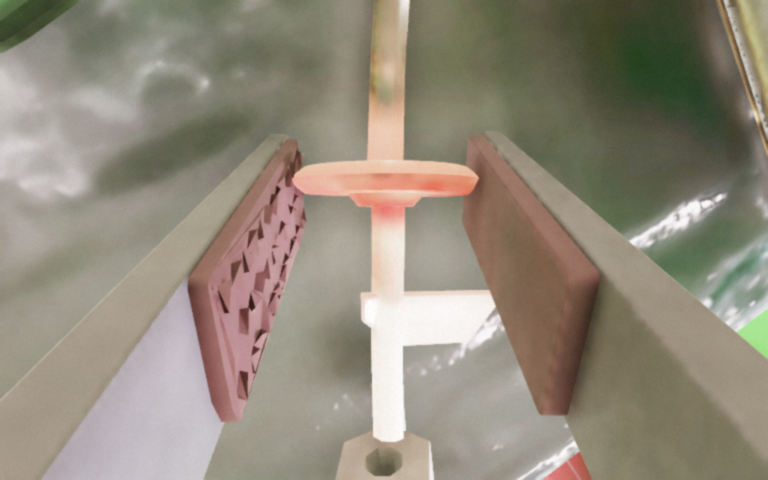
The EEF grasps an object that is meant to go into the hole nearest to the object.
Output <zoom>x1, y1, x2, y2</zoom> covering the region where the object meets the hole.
<zoom>270, 230, 520, 480</zoom>
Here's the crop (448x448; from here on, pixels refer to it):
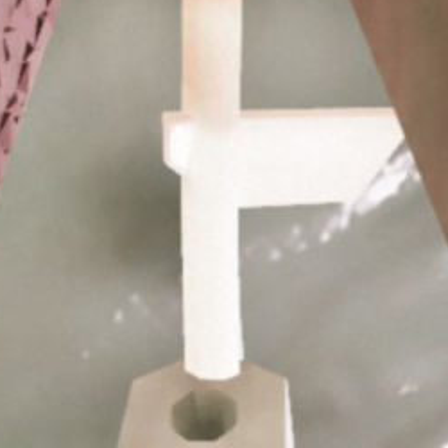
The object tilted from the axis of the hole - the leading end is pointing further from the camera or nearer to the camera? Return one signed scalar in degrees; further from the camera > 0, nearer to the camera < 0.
-15
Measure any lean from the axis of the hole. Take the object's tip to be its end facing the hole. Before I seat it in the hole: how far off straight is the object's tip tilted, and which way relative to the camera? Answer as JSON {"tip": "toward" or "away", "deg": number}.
{"tip": "toward", "deg": 15}
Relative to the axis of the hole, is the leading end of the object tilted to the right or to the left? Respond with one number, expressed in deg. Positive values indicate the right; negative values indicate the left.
-8
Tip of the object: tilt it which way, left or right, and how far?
8° to the right
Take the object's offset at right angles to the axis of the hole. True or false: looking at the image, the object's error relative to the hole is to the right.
True
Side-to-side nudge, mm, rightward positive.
-1.7 mm
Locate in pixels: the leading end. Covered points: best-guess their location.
(211, 367)
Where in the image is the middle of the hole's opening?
(203, 414)
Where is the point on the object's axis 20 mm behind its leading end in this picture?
(213, 202)
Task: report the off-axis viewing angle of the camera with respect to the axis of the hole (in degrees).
45
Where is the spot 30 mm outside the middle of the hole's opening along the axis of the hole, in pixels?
(172, 200)
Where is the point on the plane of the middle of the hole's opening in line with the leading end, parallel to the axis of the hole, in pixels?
(218, 412)
